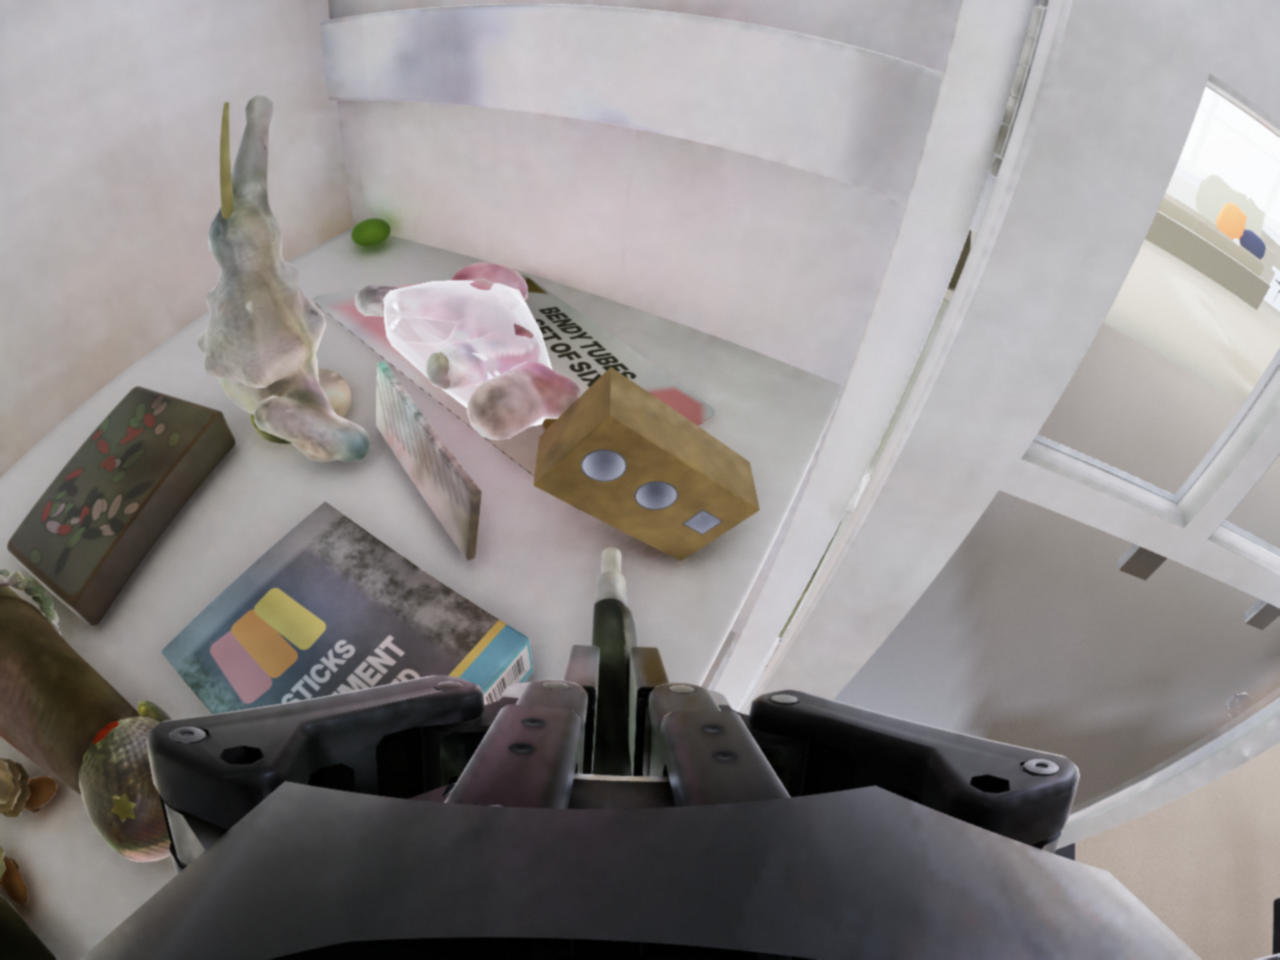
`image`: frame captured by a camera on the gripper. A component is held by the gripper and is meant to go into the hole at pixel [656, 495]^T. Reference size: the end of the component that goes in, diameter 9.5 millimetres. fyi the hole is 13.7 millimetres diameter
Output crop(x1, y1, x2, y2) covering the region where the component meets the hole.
crop(490, 450, 690, 650)
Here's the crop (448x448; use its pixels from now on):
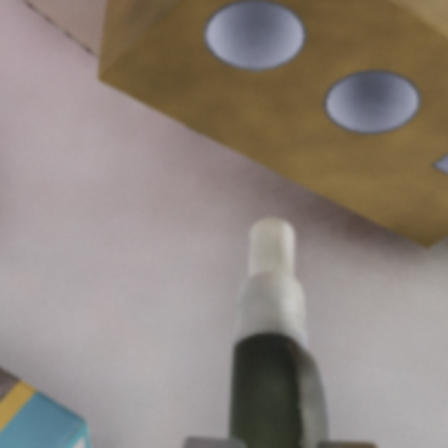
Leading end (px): [272, 231]
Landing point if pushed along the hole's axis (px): [272, 105]
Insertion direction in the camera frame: [-0.03, -0.74, 0.68]
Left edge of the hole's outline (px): [327, 104]
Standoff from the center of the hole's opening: 23.3 mm
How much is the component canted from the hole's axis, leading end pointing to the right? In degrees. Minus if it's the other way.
0
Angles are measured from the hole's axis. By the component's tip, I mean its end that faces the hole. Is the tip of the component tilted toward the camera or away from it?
away
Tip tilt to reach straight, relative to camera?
8° toward the camera.
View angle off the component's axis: 47°
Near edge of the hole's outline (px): [372, 72]
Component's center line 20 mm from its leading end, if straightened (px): [272, 354]
